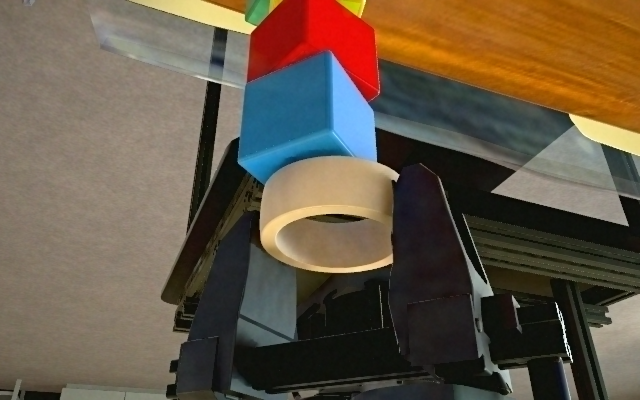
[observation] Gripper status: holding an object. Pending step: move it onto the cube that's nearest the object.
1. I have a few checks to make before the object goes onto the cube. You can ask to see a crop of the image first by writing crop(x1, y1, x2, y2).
crop(170, 10, 480, 320)
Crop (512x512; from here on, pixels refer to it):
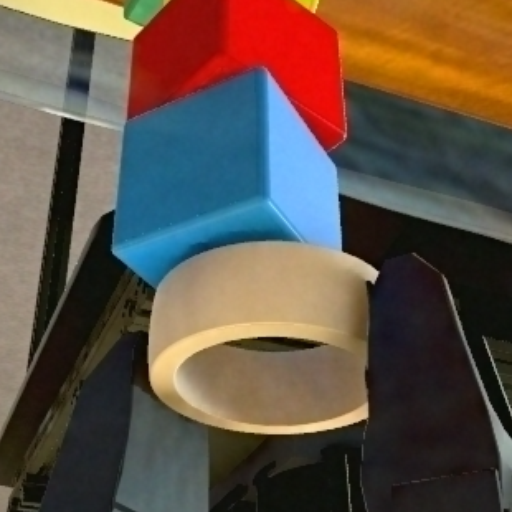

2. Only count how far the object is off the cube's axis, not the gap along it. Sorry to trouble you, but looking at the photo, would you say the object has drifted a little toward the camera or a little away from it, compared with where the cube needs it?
away

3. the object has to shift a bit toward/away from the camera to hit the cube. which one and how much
toward, 5.9 mm

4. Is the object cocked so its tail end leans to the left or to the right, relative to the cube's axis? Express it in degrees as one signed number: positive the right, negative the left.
-1

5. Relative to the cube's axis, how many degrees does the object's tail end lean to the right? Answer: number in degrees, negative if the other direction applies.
-1

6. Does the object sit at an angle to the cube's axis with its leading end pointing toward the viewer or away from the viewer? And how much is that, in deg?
0°

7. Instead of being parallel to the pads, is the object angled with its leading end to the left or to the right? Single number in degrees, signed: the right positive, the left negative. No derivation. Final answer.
0
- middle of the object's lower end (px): [274, 307]
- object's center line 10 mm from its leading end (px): [275, 359]
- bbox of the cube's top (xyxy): [106, 199, 348, 336]
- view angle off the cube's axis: 57°
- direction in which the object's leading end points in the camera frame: [0.01, -0.86, 0.51]
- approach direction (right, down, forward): [-0.01, -0.86, 0.51]
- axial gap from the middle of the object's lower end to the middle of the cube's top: 2.7 mm
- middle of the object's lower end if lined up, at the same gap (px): [232, 289]
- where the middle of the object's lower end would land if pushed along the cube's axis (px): [274, 294]
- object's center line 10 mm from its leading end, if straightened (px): [276, 358]
